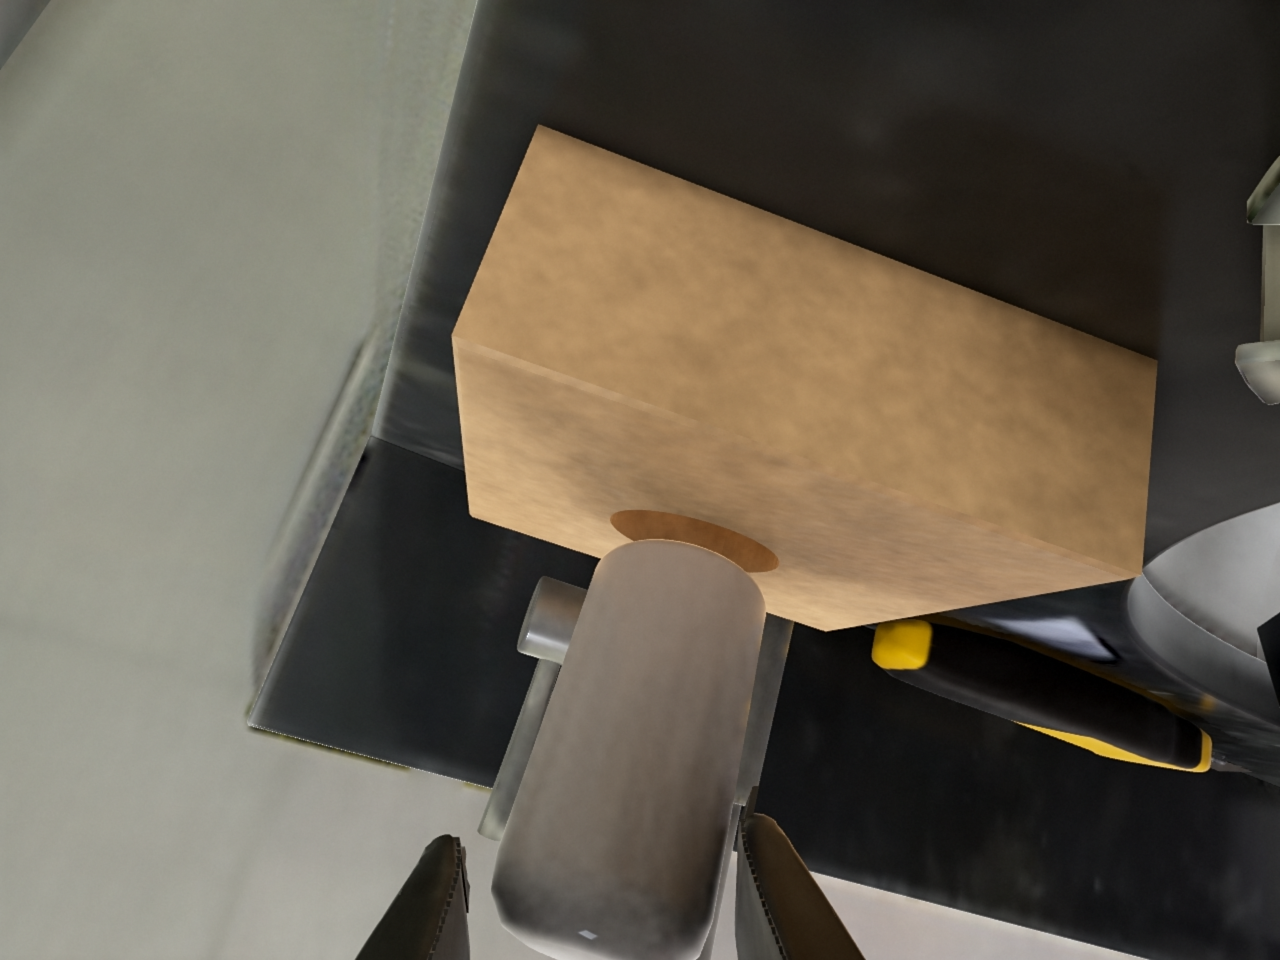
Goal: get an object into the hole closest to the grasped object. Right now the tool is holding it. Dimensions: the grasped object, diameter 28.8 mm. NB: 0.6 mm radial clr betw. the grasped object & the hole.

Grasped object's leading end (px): (681, 587)
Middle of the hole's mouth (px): (693, 543)
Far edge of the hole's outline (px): (688, 562)
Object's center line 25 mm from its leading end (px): (643, 729)
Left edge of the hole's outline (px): (609, 520)
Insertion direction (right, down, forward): [0.27, -0.91, 0.31]
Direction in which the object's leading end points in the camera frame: [0.25, -0.75, 0.61]
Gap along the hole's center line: 8.3 mm
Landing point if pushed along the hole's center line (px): (693, 540)
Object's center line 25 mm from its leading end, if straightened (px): (639, 739)
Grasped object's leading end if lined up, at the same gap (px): (680, 589)
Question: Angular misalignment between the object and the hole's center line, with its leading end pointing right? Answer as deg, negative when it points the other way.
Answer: 0
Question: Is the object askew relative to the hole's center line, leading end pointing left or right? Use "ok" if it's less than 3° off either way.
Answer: ok
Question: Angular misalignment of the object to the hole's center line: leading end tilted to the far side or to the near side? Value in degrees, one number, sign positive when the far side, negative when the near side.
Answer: 20
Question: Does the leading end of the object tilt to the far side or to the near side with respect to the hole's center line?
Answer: Far side
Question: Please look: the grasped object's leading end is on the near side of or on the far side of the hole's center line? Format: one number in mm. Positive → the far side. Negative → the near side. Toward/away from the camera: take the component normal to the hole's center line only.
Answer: -2.1
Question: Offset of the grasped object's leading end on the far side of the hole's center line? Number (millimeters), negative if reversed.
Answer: -2.1
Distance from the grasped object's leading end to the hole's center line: 2.1 mm
